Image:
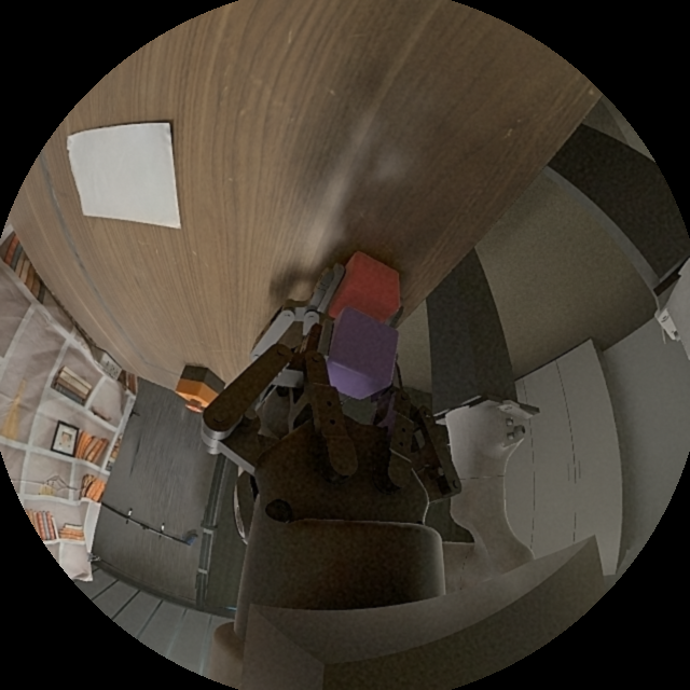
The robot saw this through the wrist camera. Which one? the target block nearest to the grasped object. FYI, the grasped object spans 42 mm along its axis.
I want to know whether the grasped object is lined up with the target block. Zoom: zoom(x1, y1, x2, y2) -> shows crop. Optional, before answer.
zoom(260, 240, 410, 390)
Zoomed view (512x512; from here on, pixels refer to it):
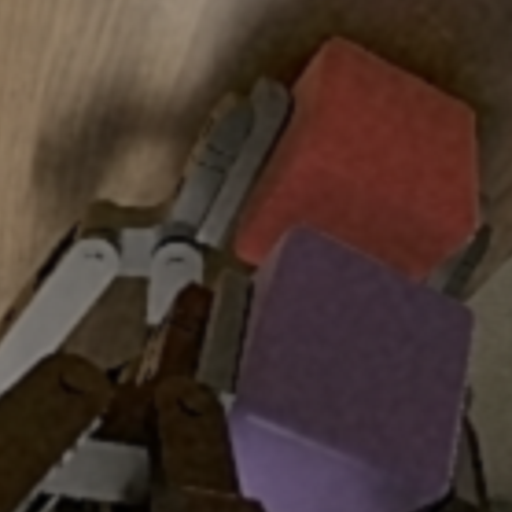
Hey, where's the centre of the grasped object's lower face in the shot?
(344, 309)
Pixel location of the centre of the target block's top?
(350, 246)
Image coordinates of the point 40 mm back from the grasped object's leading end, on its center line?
(300, 481)
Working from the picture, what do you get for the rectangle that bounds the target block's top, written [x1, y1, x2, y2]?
[231, 154, 479, 320]
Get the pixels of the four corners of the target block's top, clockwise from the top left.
(314, 154), (479, 234), (378, 320), (231, 258)
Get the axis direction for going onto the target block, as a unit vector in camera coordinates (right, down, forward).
[0.12, -0.84, 0.53]
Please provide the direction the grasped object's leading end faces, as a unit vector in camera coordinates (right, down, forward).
[0.24, -0.82, 0.51]
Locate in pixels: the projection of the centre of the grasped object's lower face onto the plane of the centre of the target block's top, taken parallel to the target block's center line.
(351, 246)
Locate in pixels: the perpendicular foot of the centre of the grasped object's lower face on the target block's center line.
(343, 309)
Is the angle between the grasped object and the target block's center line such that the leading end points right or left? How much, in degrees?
Right, 7°
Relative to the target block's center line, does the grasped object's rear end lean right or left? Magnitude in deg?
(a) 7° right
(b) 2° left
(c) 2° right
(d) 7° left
d
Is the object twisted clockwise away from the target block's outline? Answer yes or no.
No
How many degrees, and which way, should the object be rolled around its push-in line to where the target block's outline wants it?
3° clockwise.
